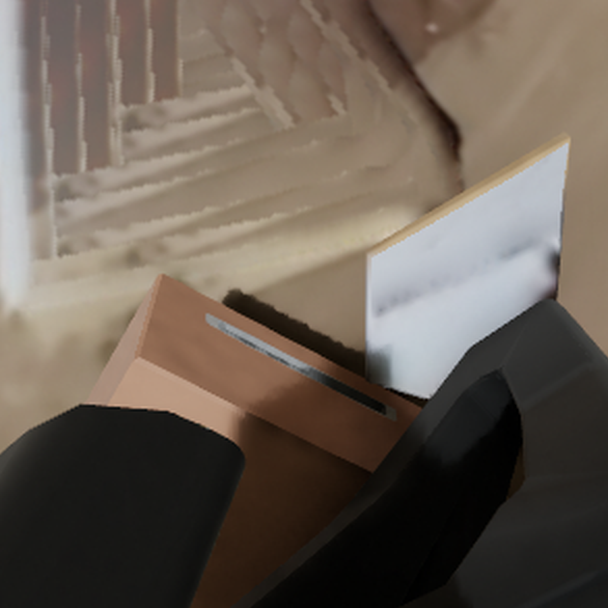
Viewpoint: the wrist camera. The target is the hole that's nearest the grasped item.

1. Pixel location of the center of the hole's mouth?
(303, 368)
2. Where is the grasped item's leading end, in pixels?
(386, 391)
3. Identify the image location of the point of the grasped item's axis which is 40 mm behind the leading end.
(557, 140)
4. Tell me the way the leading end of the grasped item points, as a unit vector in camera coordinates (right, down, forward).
[-0.52, 0.81, 0.29]
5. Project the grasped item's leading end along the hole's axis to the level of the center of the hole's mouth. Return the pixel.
(376, 404)
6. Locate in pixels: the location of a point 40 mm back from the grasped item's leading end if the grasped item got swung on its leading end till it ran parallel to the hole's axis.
(559, 141)
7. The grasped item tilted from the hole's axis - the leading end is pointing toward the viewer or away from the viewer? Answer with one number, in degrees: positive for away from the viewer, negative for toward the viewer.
-0.8
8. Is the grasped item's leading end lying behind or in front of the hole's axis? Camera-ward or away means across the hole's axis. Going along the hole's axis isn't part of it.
Behind
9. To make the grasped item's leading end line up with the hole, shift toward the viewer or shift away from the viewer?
Toward
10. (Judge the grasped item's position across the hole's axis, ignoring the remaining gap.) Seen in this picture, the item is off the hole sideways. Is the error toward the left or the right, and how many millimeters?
Toward the right, 10.6 mm
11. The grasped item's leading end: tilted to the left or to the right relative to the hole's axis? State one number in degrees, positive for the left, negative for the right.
-0.3
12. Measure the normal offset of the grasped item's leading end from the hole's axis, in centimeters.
1.13 cm
